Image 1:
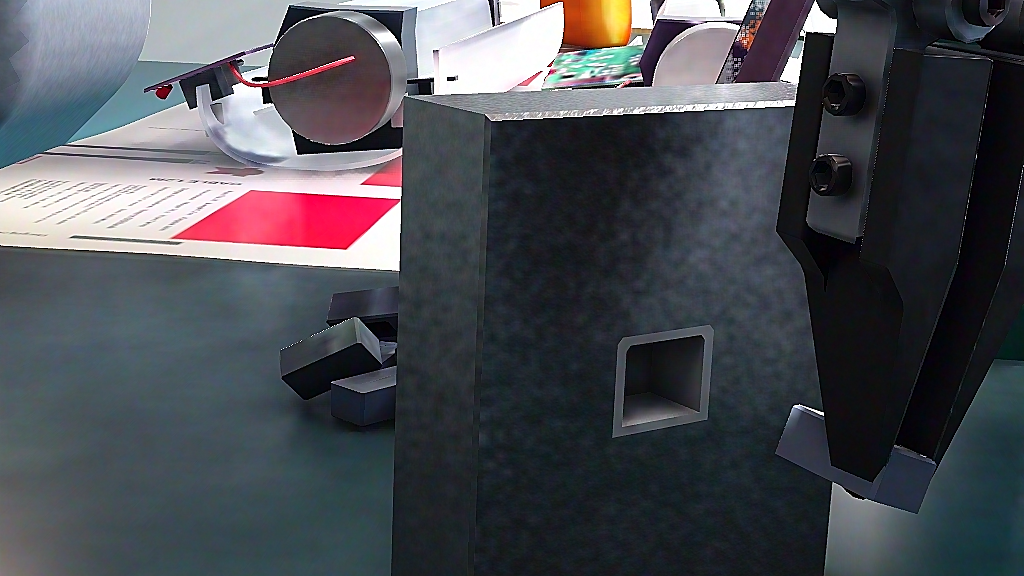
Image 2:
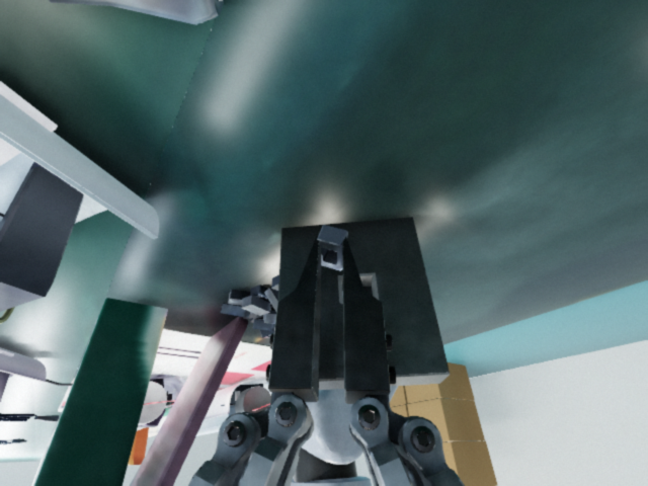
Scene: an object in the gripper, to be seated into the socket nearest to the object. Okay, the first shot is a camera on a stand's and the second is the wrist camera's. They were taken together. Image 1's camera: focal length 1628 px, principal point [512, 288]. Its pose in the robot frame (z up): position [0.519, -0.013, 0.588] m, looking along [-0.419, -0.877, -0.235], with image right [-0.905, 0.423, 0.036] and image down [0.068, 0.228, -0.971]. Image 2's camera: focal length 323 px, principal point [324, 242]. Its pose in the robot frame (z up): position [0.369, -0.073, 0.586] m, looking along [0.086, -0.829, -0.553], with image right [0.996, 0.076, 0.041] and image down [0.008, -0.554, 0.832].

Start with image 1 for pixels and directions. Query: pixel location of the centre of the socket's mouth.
[664, 380]
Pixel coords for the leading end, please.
[806, 434]
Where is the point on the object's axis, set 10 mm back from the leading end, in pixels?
[855, 457]
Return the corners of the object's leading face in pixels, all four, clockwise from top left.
[791, 401], [840, 417], [821, 466], [772, 452]
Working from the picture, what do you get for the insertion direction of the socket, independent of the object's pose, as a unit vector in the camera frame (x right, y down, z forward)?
[-0.57, -0.21, 0.79]
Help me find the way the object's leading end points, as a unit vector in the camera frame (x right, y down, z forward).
[-0.52, -0.24, 0.82]
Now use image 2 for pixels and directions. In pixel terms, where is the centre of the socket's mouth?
[357, 288]
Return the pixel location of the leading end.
[333, 261]
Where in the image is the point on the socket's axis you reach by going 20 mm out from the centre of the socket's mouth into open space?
[357, 267]
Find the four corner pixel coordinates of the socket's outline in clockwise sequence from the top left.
[341, 277], [372, 275], [375, 298], [342, 301]
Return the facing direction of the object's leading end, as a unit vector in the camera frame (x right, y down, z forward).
[0.04, 0.57, 0.82]
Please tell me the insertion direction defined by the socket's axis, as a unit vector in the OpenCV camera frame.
[0.10, 0.55, 0.83]
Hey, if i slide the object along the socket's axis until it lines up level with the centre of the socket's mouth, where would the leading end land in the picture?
[336, 281]
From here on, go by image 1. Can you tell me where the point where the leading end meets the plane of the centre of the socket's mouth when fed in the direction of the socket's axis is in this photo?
[713, 398]
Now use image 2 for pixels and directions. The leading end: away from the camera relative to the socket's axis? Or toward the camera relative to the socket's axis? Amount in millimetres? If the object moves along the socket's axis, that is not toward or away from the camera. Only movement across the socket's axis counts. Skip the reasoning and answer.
Away, 4.3 mm
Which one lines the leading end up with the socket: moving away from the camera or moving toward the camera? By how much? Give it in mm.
Toward, 4.3 mm
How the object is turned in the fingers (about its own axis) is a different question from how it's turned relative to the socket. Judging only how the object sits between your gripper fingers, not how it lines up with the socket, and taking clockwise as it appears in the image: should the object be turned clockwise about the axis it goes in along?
No
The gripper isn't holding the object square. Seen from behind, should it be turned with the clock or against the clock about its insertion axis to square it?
It should be turned against the clock.
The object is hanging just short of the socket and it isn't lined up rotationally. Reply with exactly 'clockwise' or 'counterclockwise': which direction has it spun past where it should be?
clockwise
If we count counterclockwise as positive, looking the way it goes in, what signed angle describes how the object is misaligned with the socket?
-21°
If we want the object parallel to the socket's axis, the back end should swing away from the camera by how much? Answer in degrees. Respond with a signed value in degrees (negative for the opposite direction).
-1
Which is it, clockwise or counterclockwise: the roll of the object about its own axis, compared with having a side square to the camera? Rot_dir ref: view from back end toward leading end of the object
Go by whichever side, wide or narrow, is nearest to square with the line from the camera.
Clockwise
